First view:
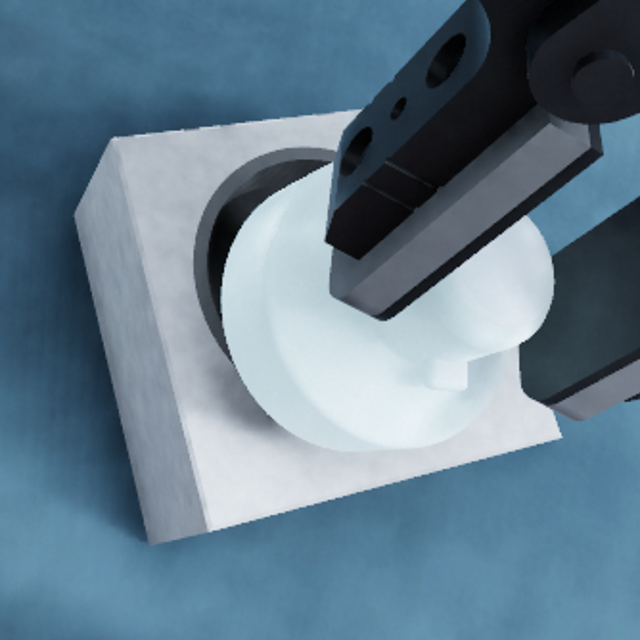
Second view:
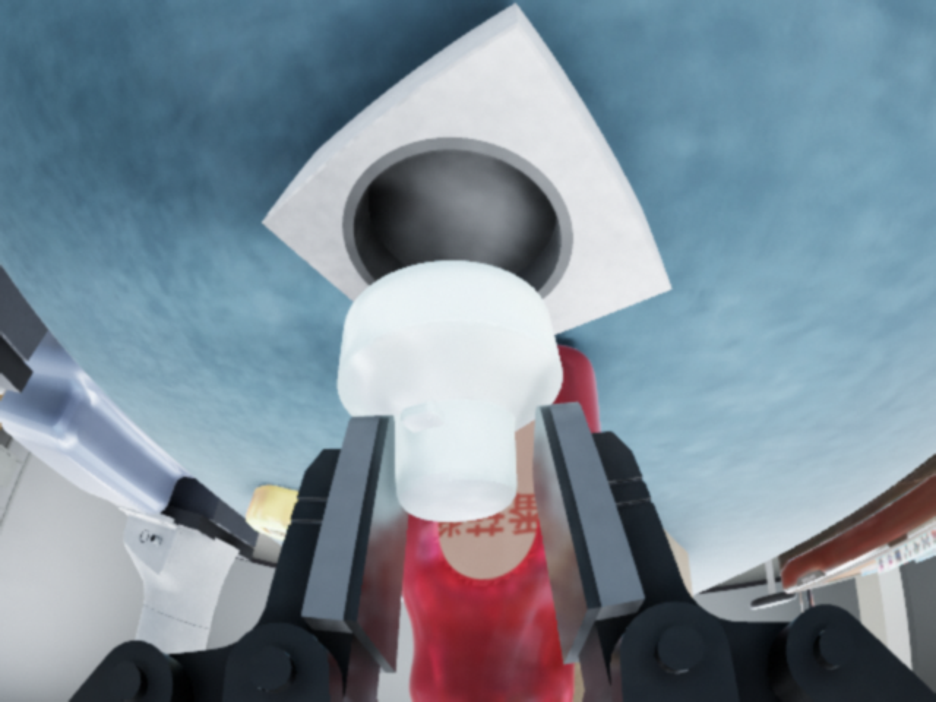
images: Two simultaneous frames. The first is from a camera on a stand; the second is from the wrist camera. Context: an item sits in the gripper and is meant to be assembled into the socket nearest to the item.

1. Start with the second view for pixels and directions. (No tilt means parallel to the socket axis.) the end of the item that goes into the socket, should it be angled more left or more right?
right
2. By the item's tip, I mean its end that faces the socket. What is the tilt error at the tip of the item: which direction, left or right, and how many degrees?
Left, 9°
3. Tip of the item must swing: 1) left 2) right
2
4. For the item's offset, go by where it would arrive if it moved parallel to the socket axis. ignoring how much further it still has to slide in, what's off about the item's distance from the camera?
it's too far
